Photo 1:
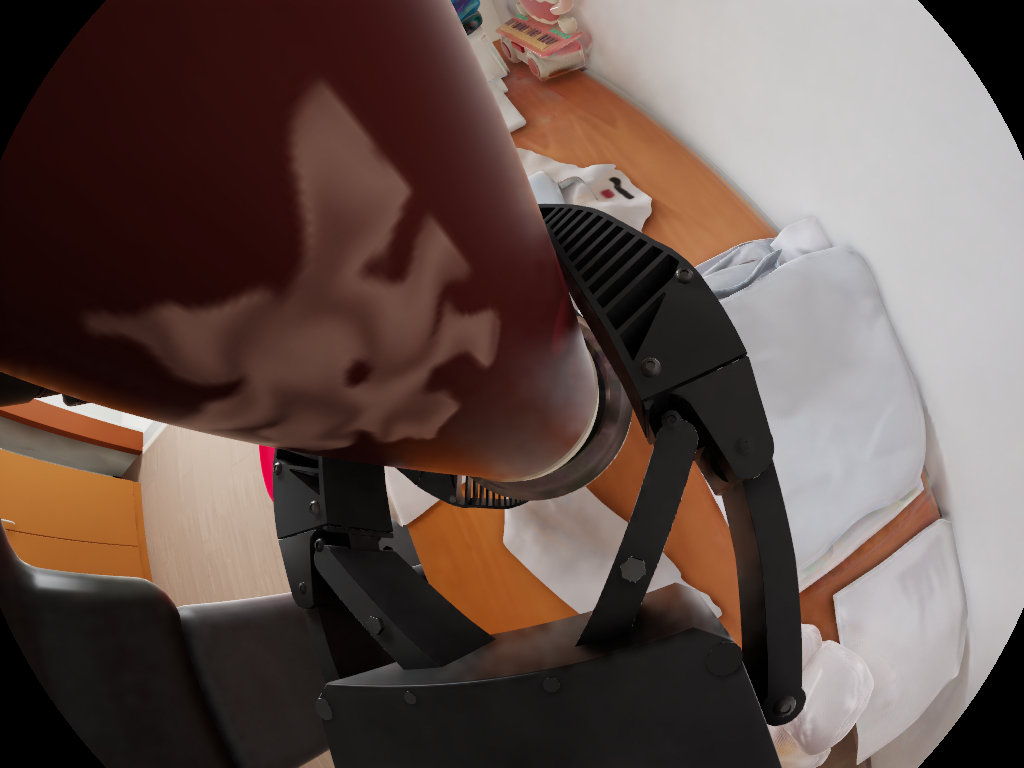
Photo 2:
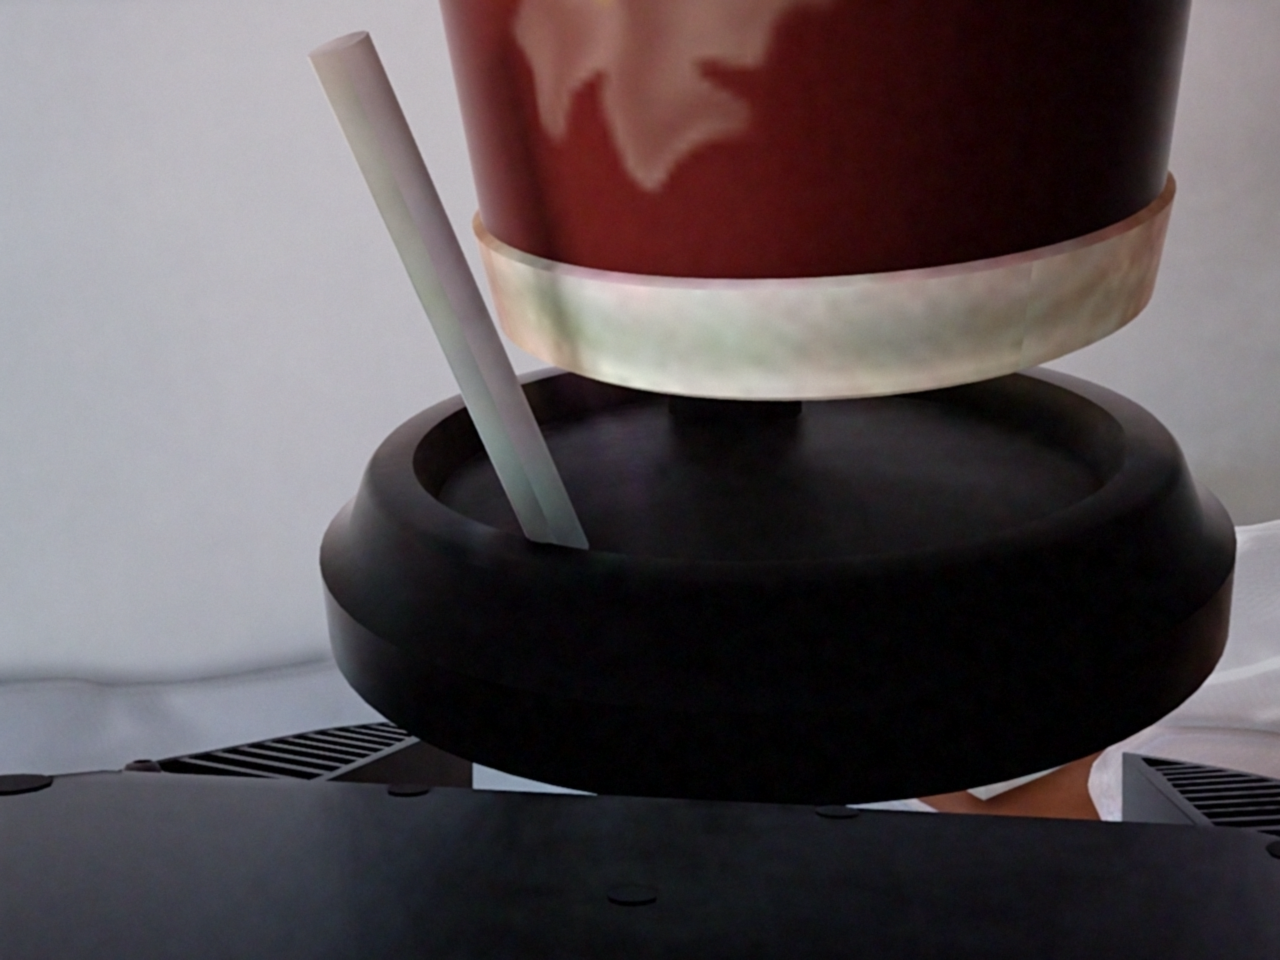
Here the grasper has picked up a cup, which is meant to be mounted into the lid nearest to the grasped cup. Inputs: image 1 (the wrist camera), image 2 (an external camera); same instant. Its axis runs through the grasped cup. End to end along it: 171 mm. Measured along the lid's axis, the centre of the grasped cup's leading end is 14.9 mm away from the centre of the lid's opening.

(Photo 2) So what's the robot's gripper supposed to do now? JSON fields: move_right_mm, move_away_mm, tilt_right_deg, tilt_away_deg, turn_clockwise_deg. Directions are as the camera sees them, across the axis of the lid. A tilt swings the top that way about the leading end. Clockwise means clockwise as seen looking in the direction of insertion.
{"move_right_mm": -5.6, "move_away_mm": -1.9, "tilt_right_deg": 1, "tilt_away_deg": 5, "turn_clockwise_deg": 0}
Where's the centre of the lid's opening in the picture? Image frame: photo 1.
x=528, y=395
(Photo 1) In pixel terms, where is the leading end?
x=518, y=400
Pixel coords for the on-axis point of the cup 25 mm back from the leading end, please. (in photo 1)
x=493, y=379
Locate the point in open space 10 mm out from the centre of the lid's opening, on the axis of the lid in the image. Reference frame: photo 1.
x=522, y=389
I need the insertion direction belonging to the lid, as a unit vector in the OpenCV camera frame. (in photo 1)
[0.29, 0.28, 0.92]
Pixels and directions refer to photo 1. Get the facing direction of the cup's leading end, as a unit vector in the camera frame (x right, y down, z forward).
[0.36, 0.32, 0.88]
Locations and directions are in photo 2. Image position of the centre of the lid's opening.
x=761, y=434
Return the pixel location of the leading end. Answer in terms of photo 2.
x=815, y=286
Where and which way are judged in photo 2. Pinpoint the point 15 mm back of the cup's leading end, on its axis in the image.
x=810, y=135
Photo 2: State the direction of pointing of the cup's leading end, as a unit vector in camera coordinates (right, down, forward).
[0.08, 0.91, 0.42]
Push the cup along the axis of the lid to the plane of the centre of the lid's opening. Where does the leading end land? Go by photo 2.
x=816, y=427
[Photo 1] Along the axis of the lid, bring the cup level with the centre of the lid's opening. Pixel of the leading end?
x=528, y=408
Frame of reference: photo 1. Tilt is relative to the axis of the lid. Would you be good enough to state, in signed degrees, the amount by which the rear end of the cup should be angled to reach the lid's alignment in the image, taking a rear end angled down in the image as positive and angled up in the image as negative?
+3°
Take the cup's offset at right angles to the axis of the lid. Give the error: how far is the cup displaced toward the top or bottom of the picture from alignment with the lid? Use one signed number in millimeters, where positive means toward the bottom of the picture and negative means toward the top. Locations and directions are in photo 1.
+6.0 mm
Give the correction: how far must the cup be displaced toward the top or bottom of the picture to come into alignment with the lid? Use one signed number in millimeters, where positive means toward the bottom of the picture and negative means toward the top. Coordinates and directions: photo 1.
-6.0 mm
